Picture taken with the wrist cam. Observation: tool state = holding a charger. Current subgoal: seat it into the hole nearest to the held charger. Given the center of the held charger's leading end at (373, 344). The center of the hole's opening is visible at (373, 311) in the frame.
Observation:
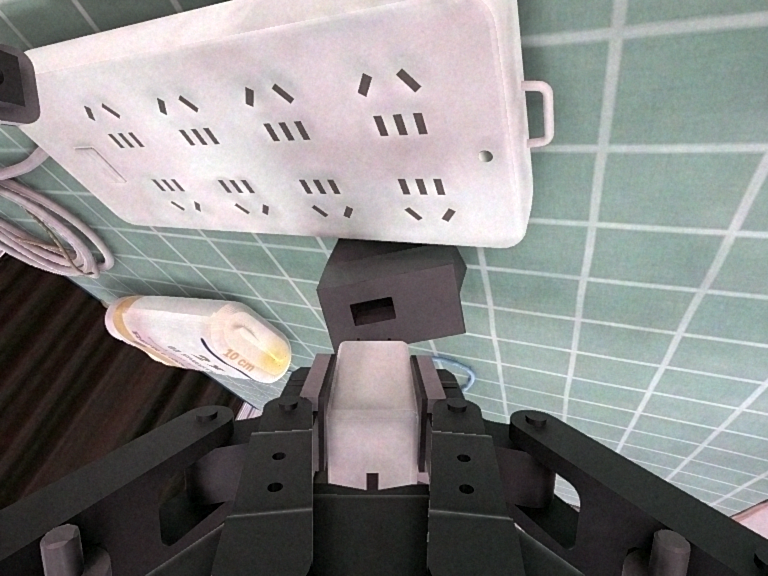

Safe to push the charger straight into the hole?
No. Swing the charger's tail end 5.0° away from the camera, pivoting on its leading end. Roll it 12.5° counterclockwise, as seen from its tail end. Move the charger 10.1 mm toward the camera. Then slide it straight in.

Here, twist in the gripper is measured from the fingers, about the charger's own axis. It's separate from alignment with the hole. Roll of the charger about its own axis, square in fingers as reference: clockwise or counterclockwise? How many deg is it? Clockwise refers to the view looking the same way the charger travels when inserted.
counterclockwise, 1.0°
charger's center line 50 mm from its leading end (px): (372, 412)
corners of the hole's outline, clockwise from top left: (349, 304), (391, 296), (396, 318), (355, 326)
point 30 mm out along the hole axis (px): (370, 346)
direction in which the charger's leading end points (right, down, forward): [-0.02, -0.29, 0.96]
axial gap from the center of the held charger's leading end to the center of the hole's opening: 10.8 mm
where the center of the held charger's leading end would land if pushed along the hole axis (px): (374, 332)
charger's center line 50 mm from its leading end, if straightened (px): (369, 423)
